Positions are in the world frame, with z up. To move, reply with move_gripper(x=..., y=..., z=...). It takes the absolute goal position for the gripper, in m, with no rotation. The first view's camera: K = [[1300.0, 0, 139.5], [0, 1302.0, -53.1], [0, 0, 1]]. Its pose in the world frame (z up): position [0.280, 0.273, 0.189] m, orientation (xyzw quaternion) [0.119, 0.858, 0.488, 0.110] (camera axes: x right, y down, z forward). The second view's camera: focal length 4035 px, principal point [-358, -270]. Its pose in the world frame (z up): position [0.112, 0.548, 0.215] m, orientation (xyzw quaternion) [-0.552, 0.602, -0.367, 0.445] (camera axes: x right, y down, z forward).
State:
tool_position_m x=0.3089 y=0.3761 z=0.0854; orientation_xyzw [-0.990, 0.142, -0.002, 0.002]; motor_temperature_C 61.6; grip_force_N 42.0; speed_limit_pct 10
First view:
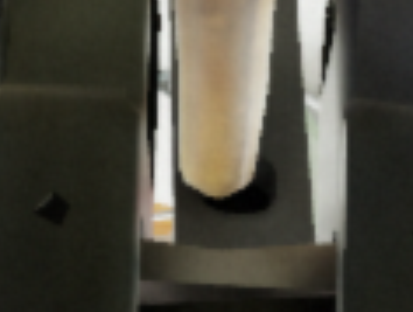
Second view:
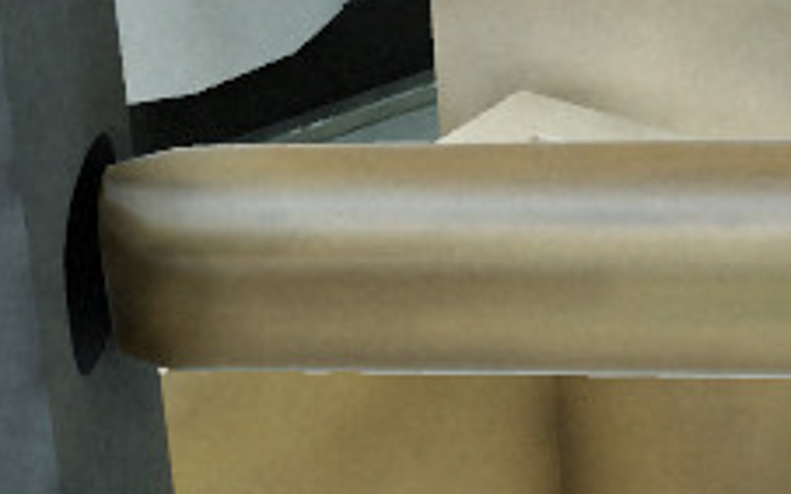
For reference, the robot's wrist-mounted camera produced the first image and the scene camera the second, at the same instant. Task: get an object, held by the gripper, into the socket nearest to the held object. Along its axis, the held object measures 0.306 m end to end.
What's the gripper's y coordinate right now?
0.3761

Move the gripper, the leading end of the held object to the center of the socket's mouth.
move_gripper(x=0.3046, y=0.3777, z=0.0883)
